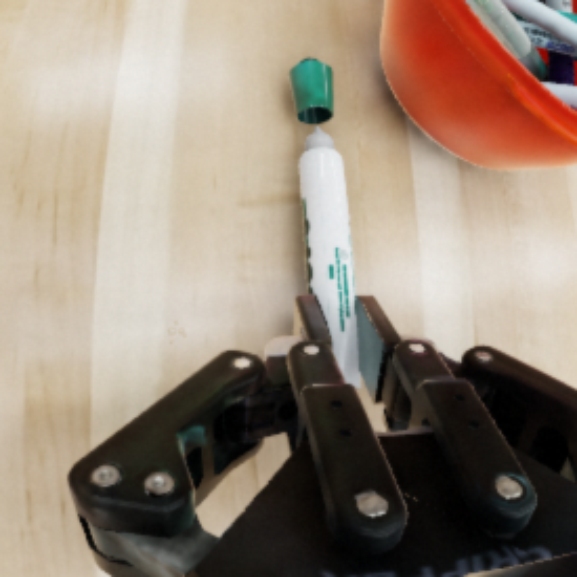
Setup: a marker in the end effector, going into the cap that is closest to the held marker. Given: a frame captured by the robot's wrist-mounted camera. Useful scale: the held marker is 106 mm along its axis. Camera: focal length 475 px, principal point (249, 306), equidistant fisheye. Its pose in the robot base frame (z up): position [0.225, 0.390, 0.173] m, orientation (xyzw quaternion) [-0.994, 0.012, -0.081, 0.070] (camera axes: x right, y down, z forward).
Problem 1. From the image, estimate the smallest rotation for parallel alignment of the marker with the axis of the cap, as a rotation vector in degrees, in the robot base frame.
[5, 0, 1]
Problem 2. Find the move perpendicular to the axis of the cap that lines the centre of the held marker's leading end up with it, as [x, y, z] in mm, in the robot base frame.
[-1.0, 0.0, 1.8]
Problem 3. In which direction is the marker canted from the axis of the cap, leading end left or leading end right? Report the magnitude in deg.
0°
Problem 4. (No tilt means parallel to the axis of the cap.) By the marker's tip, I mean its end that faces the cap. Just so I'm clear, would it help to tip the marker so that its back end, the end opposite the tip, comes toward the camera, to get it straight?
No
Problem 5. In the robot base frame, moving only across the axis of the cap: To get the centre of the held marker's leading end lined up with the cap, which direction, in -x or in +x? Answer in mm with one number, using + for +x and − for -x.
-1.0
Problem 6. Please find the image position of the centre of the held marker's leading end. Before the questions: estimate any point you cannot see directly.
(317, 126)
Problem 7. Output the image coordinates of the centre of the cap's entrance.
(315, 115)
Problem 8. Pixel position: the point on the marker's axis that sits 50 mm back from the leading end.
(327, 238)
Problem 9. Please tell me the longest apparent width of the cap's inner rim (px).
34 px
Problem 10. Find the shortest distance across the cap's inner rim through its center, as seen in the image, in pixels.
17 px
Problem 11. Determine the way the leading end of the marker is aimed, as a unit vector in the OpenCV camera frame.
[-0.02, -0.98, 0.22]
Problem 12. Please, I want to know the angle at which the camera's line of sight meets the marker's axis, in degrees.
56°
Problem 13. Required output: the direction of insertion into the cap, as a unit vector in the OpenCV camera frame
[-0.03, -0.99, 0.13]
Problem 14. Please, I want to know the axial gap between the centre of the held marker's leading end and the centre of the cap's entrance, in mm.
4.2 mm
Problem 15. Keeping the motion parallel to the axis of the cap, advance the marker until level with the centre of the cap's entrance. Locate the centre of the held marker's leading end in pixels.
(316, 118)
